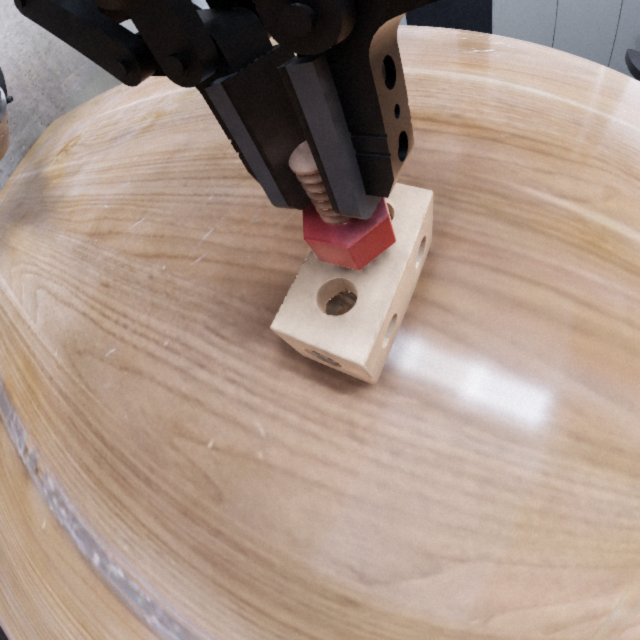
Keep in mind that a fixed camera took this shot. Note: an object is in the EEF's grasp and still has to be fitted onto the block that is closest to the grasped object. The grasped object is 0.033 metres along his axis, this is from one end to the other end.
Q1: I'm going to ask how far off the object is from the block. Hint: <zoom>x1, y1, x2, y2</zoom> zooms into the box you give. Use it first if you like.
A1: <zoom>100, 130, 440, 470</zoom>
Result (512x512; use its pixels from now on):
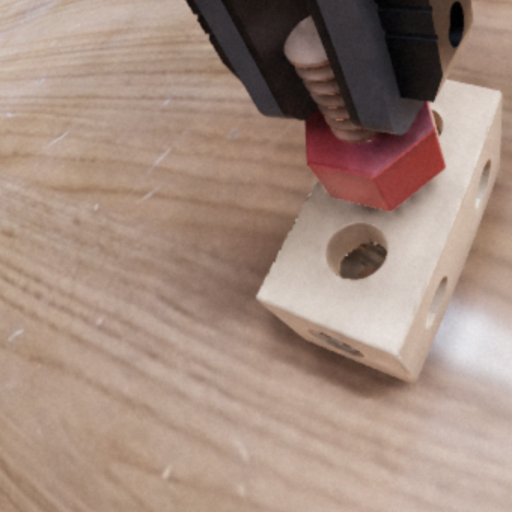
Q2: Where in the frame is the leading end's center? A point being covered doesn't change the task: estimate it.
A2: (383, 157)
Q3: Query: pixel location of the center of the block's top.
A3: (387, 183)
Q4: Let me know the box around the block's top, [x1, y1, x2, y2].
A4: [252, 65, 503, 357]
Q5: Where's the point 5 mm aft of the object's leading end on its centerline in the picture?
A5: (376, 141)
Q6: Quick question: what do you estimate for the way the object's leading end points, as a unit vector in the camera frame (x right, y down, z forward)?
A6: [0.36, 0.36, 0.86]
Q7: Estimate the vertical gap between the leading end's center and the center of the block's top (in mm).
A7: 2.9 mm
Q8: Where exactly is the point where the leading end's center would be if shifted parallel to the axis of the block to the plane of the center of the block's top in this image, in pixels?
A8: (386, 165)
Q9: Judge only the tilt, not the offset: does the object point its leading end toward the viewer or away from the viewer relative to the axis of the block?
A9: toward
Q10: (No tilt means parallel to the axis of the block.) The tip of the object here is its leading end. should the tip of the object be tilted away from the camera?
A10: yes
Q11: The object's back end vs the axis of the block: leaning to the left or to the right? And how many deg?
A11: left, 5.5 degrees
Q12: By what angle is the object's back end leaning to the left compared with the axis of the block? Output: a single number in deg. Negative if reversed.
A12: 5.5
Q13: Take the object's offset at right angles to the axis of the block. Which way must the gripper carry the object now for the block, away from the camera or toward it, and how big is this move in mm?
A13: Toward the camera, 4.4 mm.
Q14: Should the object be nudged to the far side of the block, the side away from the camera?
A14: No
